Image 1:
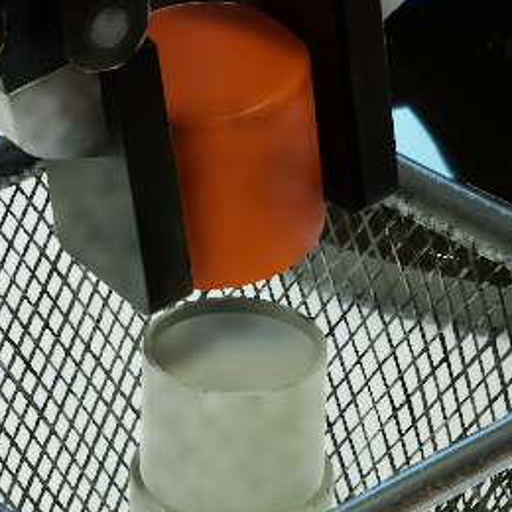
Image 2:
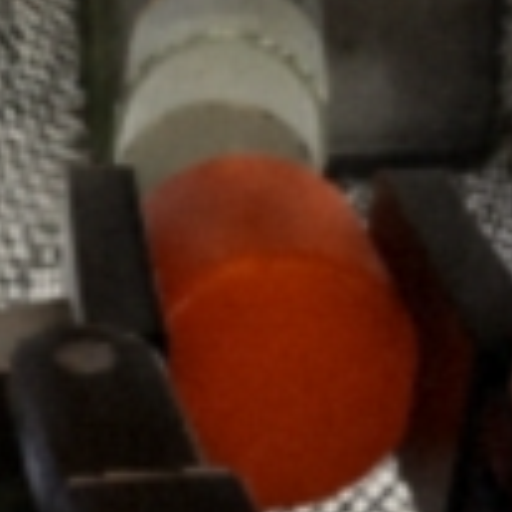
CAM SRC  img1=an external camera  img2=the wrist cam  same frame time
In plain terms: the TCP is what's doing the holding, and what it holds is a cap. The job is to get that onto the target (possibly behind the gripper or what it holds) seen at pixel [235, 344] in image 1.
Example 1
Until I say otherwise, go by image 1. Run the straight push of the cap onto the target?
Not yet. Tilt the cap's back end 6° right and 7° to the far side, pivoting on its leading end. Move the cap 0.0027 m right and 0.0011 m to the far side. Then guide it straight on.
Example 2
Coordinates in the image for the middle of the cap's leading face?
[216, 223]
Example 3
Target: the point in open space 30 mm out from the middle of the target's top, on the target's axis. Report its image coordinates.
[240, 140]
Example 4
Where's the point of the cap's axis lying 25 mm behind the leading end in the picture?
[198, 61]
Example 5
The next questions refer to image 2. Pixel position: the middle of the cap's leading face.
[237, 277]
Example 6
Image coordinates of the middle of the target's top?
[215, 198]
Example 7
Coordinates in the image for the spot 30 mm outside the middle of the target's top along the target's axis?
[207, 320]
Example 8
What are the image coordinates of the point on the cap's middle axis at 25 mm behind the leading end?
[276, 390]
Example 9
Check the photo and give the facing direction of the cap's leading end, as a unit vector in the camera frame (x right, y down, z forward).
[0.01, -0.46, 0.89]
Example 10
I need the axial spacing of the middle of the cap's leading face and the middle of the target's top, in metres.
0.0186 m
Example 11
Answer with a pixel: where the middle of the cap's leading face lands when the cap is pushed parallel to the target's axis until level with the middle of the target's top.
[240, 206]
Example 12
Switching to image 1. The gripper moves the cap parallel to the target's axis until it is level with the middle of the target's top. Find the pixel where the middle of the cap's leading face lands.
[213, 348]
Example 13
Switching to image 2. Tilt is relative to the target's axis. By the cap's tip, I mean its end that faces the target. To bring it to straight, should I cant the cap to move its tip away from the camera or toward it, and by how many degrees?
Tip toward the camera, 2°
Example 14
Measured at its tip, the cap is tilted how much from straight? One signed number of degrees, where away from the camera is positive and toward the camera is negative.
+2°
